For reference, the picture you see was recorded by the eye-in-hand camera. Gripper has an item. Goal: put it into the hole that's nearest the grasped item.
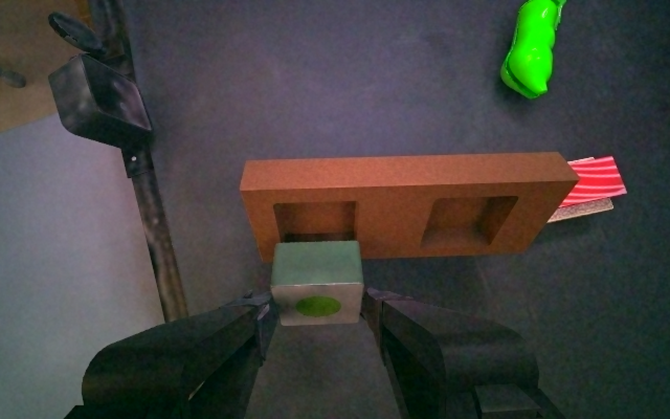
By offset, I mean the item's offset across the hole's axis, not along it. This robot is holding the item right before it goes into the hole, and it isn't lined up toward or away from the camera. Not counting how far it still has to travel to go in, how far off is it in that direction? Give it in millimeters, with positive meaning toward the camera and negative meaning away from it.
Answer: -10.7 mm
